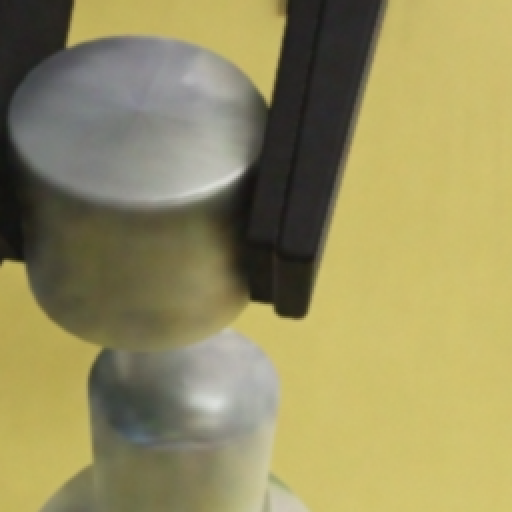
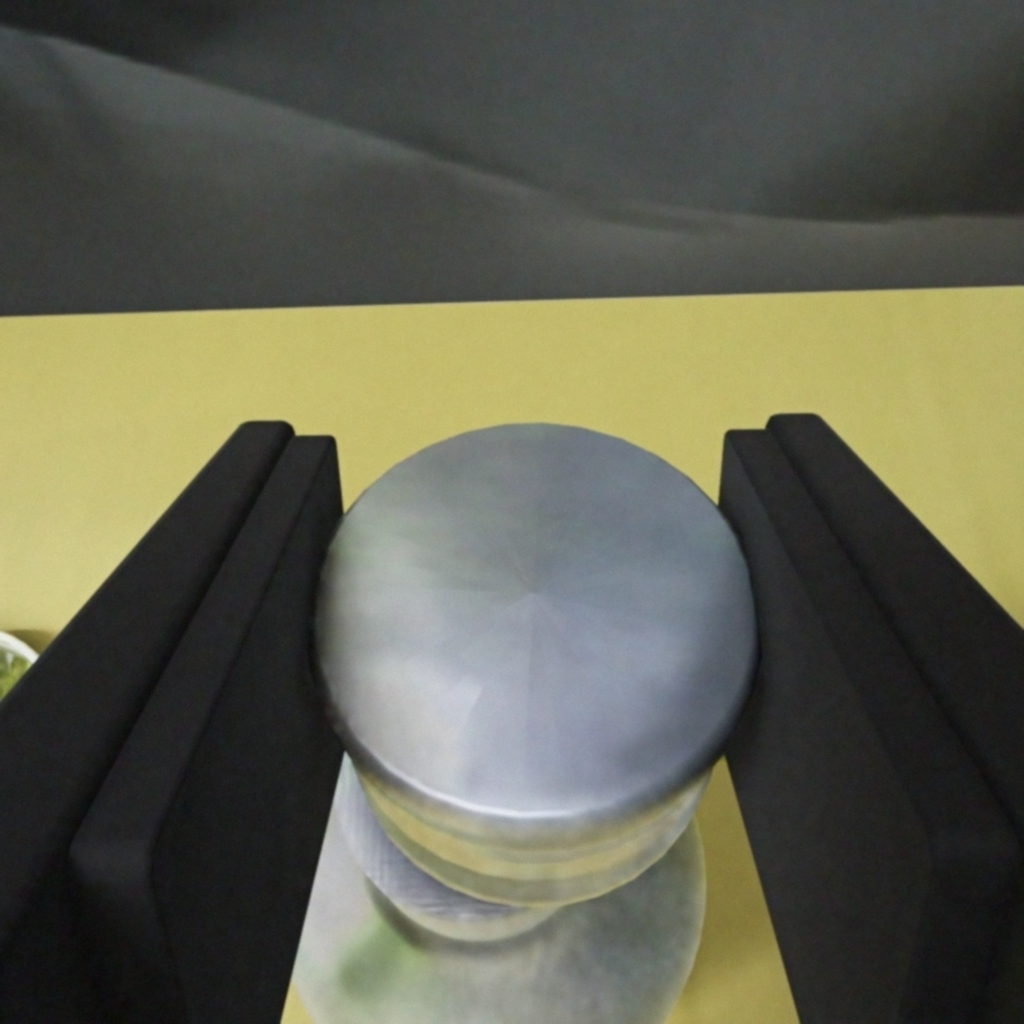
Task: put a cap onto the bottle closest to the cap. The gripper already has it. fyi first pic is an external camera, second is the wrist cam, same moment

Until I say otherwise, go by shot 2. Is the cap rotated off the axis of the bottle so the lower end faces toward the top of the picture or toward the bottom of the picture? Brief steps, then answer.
Lower end at [532, 722]
20 mm back along its center line: [533, 610]
If it were straight, that would be at [534, 632]
The difference has a component of 22.3 px toward the top of the picture
At about 14.6 px/mm, that's 22.3 / 14.6 = 1.5 mm
Its top leans asin(1.5 / 20) = 4° that way, so its lower end points toward the bottom of the picture
Answer: Down
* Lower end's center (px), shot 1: [143, 271]
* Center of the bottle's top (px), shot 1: [184, 384]
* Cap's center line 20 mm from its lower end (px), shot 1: [139, 130]
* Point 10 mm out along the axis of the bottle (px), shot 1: [186, 330]
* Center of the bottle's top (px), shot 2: [471, 771]
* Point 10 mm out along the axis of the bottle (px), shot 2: [465, 744]
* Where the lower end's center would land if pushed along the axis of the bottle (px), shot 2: [531, 775]
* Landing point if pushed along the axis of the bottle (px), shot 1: [144, 375]

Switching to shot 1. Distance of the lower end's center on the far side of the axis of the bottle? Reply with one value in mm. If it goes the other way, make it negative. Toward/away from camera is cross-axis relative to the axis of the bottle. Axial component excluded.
1.5

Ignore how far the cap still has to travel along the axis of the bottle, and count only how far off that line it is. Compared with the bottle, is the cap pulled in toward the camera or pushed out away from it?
Pushed out
